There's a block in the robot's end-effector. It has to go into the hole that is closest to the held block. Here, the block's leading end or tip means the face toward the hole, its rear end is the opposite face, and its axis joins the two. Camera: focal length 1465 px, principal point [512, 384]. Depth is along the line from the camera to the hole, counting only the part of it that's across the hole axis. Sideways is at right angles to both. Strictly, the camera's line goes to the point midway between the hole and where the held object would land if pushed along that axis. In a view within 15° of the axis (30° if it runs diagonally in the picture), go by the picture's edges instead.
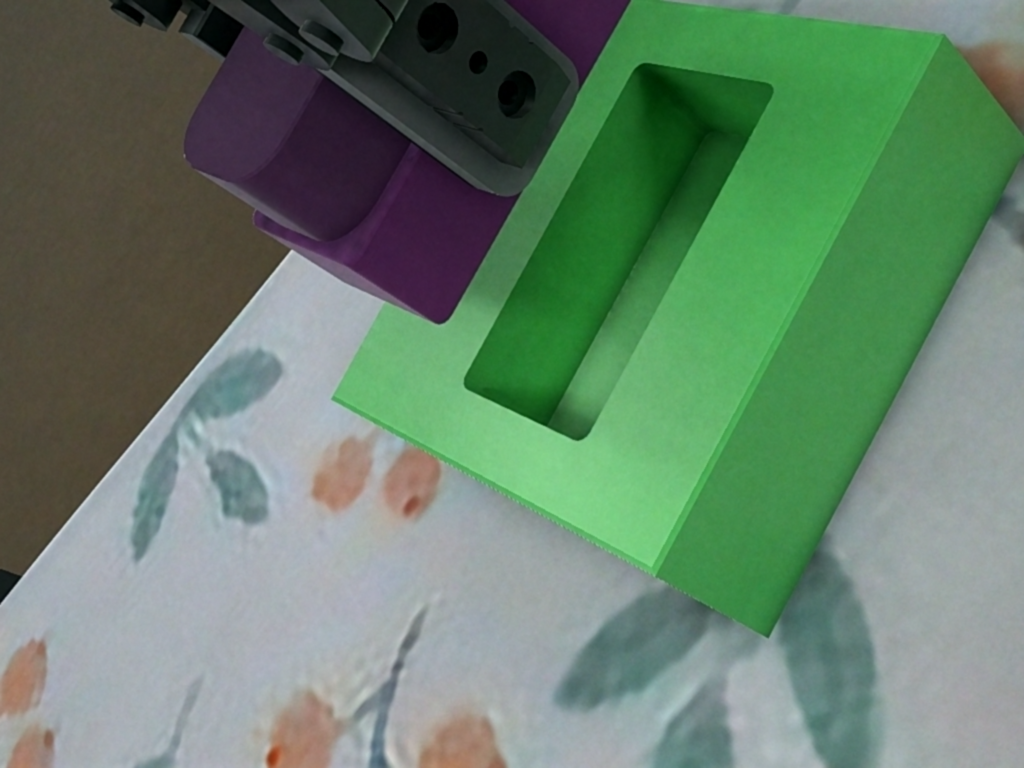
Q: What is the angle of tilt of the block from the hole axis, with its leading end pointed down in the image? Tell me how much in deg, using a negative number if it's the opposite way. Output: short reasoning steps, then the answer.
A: Leading end at [488, 130]
10 mm back along its center line: [445, 96]
If it were straight, that would be at [446, 97]
The difference has a component of 0.0 px down in the image
At about 6.58 px/mm, that's 0.0 / 6.58 = 0.0 mm
Its rear end leans asin(0.0 / 10) = 0° that way
Final answer: 0

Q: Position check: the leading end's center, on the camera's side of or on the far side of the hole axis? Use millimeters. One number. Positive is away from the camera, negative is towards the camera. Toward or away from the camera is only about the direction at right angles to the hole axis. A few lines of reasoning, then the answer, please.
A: Leading end at [488, 130], hole at [612, 241]
Gap along the axis ≈ 24.2 mm
Pushed straight in, it lands at [580, 204]
Its miss has a component of 48.4 px away from the camera
Scale that way ≈ 3.96 px/mm
Offset = 48.4 / 3.96 = 12.2 mm
Final answer: 12.2

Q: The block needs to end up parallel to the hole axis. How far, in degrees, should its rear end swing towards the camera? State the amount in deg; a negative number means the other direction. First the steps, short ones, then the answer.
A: If it were straight, the block would be seen about 55° from end-on
It's seen about 56° from end-on
Its rear end leans 56 - 55 = 1° away from the camera, so its leading end points towards the camera
Final answer: 1

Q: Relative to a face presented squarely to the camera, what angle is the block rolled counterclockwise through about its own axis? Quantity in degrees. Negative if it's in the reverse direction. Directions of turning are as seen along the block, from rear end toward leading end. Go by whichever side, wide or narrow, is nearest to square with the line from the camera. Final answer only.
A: 14

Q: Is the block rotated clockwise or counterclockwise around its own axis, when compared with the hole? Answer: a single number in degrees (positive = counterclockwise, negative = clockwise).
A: -1
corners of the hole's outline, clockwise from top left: [638, 61], [778, 84], [583, 444], [459, 386]
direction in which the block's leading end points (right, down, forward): [0.64, 0.41, 0.65]
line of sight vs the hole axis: 48 degrees
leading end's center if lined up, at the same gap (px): [519, 167]
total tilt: 1 degree
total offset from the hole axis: 12.3 mm
